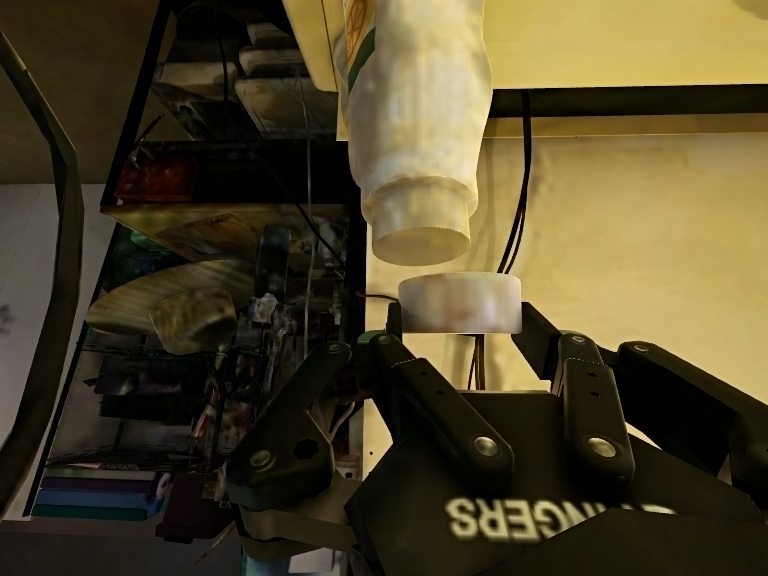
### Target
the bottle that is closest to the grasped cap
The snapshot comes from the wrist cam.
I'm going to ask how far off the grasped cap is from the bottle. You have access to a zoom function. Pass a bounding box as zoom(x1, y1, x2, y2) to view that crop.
zoom(340, 110, 610, 380)
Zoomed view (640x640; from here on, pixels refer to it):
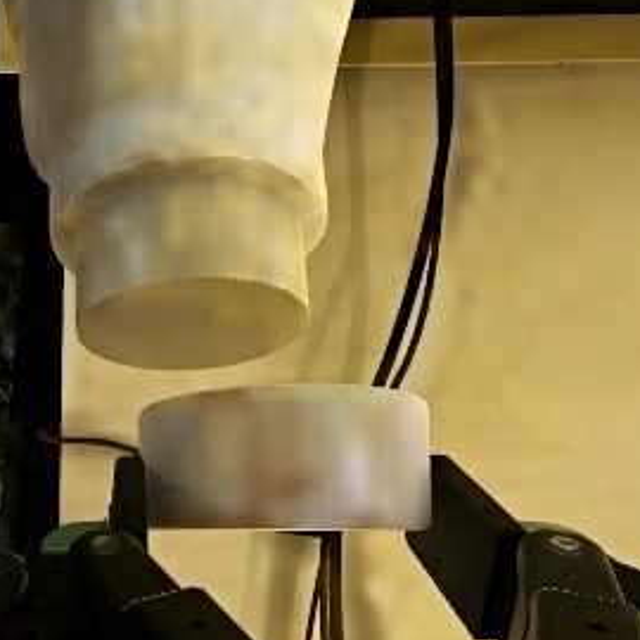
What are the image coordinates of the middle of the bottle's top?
(191, 331)
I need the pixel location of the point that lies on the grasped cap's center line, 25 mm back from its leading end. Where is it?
(280, 522)
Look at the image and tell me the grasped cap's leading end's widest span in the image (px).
288 px
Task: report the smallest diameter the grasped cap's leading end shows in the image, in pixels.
46 px
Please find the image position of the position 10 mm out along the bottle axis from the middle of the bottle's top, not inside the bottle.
(193, 370)
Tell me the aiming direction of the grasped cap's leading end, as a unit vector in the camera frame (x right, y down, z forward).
[0.00, -0.99, 0.15]
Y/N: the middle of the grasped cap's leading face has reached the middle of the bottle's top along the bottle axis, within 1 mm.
No
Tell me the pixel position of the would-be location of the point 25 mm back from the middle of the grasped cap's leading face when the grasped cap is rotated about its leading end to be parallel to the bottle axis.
(285, 521)
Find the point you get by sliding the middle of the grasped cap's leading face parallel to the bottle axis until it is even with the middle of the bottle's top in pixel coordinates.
(268, 319)
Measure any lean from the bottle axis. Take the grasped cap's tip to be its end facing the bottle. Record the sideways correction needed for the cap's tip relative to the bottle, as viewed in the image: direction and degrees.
Left, 2°
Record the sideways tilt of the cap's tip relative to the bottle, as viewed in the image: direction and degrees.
Right, 2°
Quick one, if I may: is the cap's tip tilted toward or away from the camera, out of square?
Toward
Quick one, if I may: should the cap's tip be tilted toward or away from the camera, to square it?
Away
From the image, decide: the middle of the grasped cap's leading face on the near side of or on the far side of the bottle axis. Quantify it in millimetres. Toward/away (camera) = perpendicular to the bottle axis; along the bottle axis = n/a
Near side, 3 mm
